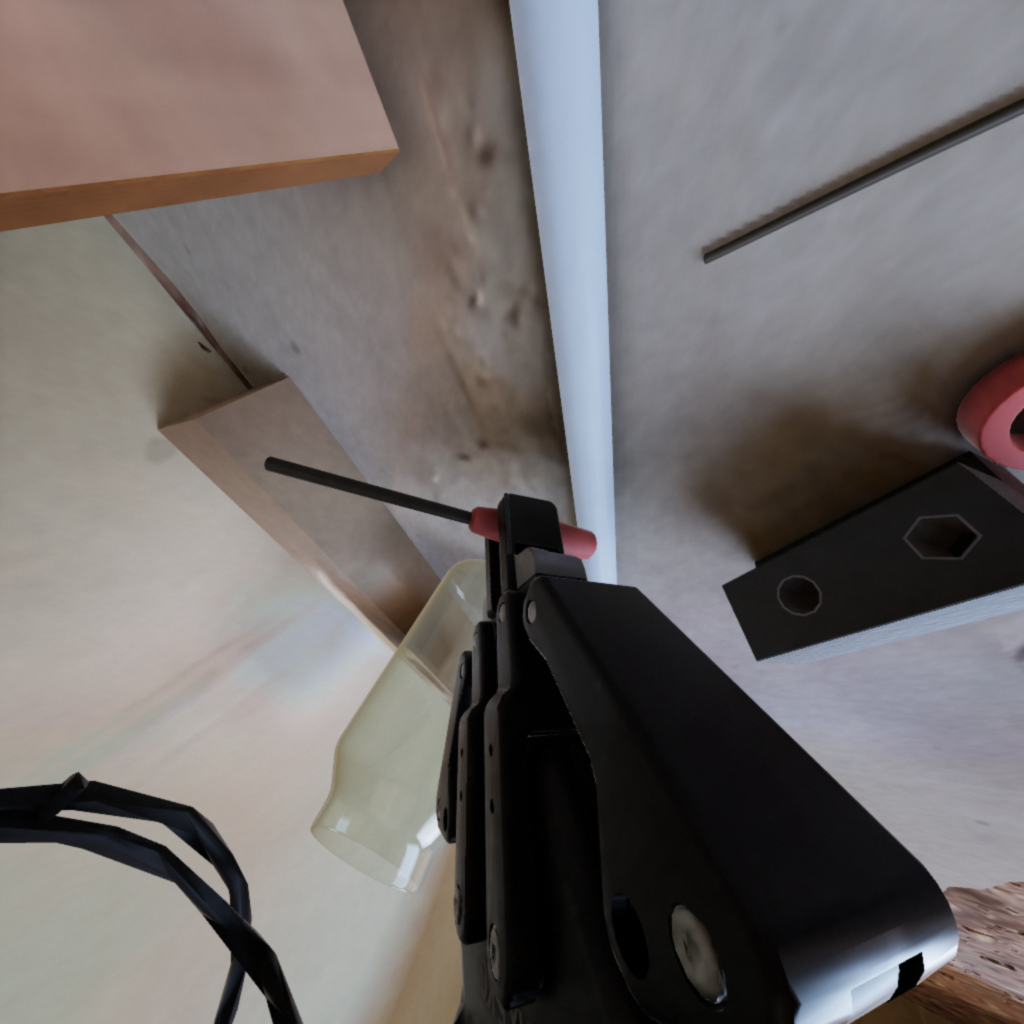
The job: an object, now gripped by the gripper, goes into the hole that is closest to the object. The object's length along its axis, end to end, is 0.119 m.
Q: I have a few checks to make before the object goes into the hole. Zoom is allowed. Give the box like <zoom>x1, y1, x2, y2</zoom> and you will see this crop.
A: <zoom>510, 380, 900, 770</zoom>
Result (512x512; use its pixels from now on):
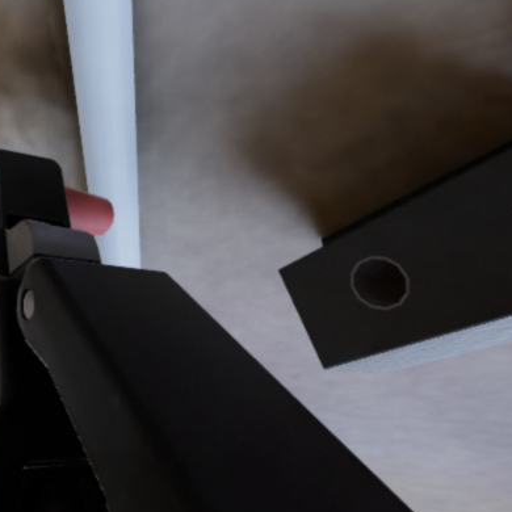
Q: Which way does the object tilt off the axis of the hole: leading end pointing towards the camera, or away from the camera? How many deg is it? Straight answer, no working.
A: 1° towards
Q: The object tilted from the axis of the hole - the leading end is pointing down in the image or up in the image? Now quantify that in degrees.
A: 3° down
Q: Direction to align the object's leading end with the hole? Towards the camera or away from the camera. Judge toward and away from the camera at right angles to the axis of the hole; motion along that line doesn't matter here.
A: Towards
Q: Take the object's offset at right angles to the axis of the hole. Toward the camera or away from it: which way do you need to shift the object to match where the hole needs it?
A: Toward
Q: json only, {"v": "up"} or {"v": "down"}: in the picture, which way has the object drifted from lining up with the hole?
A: {"v": "up"}
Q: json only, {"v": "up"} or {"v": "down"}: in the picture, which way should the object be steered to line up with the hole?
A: {"v": "down"}
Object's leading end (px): (107, 218)
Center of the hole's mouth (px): (378, 282)
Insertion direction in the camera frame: [0.94, 0.19, 0.28]
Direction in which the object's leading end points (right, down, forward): [0.93, 0.25, 0.26]
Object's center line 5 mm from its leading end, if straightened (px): (93, 216)
